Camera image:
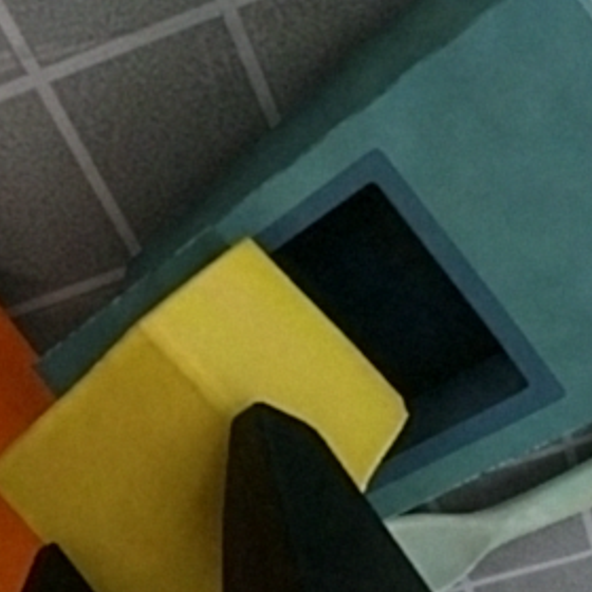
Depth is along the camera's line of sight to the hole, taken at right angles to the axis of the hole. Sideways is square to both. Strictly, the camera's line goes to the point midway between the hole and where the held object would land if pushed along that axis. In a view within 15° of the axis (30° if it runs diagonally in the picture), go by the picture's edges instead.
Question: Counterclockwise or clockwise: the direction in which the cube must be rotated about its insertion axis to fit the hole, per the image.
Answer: clockwise
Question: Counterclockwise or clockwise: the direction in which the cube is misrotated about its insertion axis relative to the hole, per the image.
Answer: counterclockwise
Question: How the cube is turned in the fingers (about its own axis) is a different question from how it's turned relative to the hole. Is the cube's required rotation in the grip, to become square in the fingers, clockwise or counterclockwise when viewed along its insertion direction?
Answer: Clockwise
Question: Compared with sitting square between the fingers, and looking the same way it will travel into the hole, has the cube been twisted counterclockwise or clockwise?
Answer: counterclockwise
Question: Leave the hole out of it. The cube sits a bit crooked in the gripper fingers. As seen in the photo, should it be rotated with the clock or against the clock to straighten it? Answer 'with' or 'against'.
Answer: with
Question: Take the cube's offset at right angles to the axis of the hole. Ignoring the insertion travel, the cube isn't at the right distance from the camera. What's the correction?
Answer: Bring it closer to the camera.
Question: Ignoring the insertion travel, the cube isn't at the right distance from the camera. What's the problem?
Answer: It's too far from the camera.
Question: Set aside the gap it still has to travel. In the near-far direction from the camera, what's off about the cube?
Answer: It's too far from the camera.
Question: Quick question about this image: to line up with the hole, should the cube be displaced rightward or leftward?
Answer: It should be displaced rightward.
